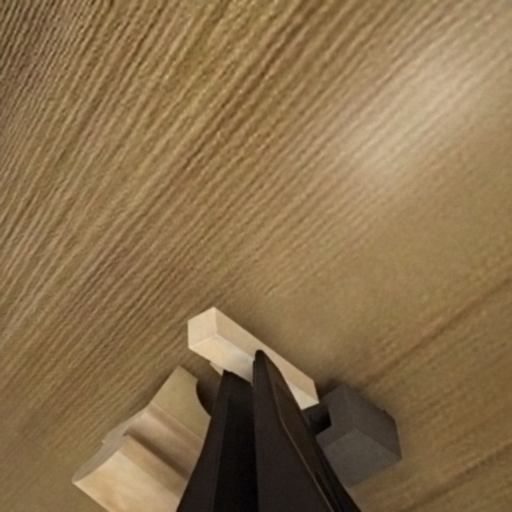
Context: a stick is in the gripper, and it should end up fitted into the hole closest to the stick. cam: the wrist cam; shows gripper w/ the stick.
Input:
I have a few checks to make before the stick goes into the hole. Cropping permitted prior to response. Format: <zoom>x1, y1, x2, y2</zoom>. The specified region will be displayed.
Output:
<zoom>270, 360, 380, 470</zoom>
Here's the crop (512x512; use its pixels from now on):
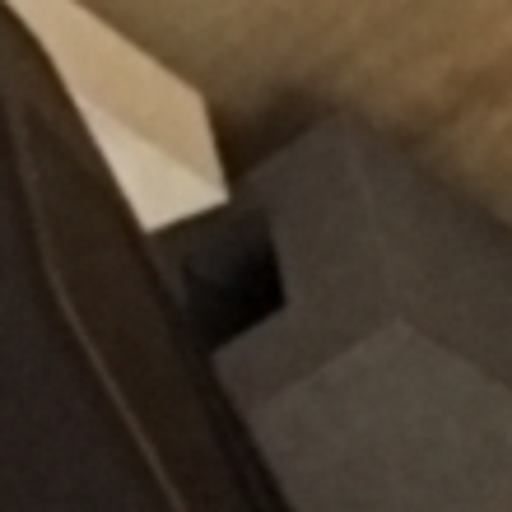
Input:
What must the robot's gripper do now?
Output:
Swing the stick's back end 23° away from the viewer, pivoting on its leading end. Twist it 5° anticlockwise, as seen from its back end. Shift the stick 5.3 mm toward the bottom of the picture and 1.6 mm toward the viewer. Then guide it straight in.
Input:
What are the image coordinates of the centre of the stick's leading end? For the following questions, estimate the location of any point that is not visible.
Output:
(165, 165)
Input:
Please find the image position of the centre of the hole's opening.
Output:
(231, 281)
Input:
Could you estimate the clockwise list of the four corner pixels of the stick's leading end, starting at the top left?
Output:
(104, 132), (201, 92), (231, 201), (128, 240)
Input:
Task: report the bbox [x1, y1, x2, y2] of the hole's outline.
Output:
[179, 201, 287, 363]
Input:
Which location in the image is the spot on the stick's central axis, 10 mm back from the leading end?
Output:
(114, 132)
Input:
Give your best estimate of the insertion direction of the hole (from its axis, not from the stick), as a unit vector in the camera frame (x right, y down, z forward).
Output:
[0.74, 0.58, 0.34]
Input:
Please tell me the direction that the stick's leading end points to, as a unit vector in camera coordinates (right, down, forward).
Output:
[0.52, 0.54, 0.67]
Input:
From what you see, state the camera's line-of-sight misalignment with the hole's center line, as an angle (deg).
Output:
49
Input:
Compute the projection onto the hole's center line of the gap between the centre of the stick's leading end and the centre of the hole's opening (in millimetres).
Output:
10.9
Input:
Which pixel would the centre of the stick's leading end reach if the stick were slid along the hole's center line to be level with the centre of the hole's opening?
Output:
(248, 220)
